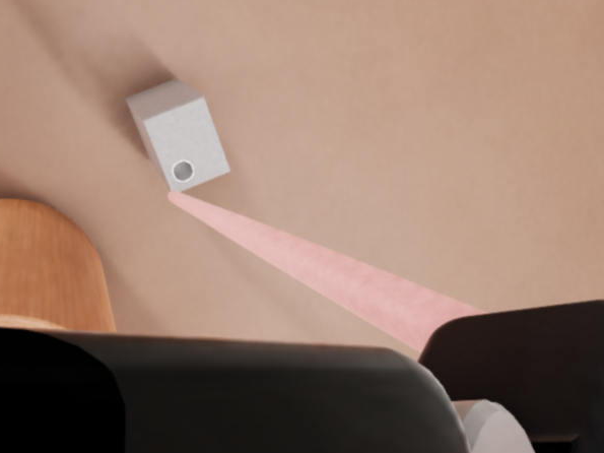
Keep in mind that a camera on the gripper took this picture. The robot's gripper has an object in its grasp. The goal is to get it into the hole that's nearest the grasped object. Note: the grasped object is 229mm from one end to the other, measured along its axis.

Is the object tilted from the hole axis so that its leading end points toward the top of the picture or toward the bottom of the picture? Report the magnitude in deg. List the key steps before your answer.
Leading end at (172, 195)
50 mm back along its center line: (208, 213)
If it were straight, that would be at (200, 239)
The difference has a component of 24.7 px toward the top of the picture
At about 3.29 px/mm, that's 24.7 / 3.29 = 7.5 mm
Its tail end leans asin(7.5 / 50) = 9° that way, so its leading end points toward the bottom of the picture
So: 9° down
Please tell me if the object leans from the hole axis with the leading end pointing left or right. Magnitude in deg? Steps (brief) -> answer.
Leading end at (172, 195)
50 mm back along its center line: (208, 213)
If it were straight, that would be at (200, 239)
The difference has a component of 9.3 px right
At about 3.4 px/mm, that's 9.3 / 3.4 = 2.7 mm
Its tail end leans asin(2.7 / 50) = 3° that way, so its leading end points left
So: 3° left
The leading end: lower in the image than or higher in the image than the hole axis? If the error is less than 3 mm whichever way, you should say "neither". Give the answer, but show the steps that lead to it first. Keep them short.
Leading end at (172, 195), hole at (183, 171)
Gap along the axis ≈ 17.2 mm
Pushed straight in, it lands at (164, 183)
Its miss has a component of 11.5 px toward the bottom of the picture
Scale that way ≈ 2.62 px/mm
Offset = 11.5 / 2.62 = 4.4 mm
So: Lower
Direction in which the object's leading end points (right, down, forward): [-0.32, -0.17, 0.93]
